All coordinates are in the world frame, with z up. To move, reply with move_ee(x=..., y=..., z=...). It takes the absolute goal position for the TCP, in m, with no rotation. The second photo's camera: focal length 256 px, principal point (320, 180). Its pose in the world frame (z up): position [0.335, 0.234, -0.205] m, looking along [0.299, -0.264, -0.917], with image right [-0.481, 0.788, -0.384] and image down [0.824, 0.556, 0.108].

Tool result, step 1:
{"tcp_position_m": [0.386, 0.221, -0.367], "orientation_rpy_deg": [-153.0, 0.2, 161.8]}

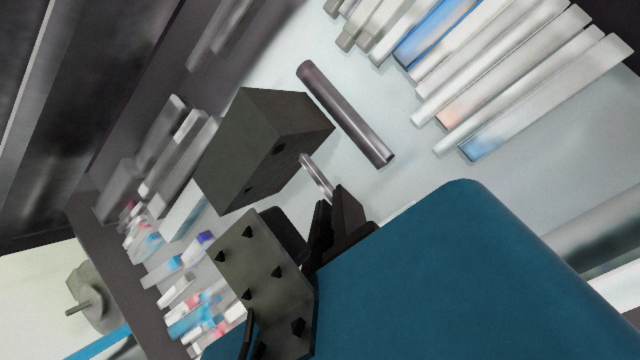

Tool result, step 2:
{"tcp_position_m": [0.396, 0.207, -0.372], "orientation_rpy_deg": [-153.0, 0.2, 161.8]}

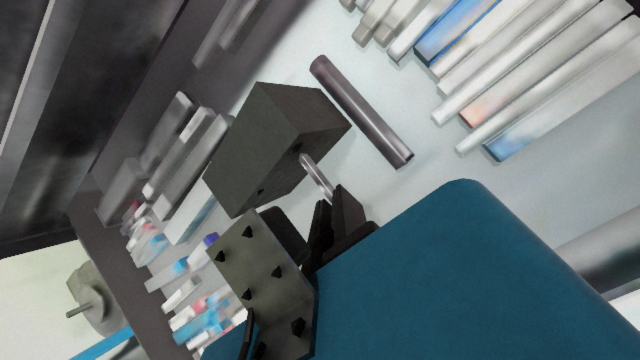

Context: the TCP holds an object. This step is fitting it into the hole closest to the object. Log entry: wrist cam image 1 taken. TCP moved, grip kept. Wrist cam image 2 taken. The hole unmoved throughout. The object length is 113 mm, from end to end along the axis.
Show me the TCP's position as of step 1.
[0.386, 0.221, -0.367]
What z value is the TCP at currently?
-0.372 m
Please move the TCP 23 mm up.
move_ee(x=0.396, y=0.207, z=-0.349)
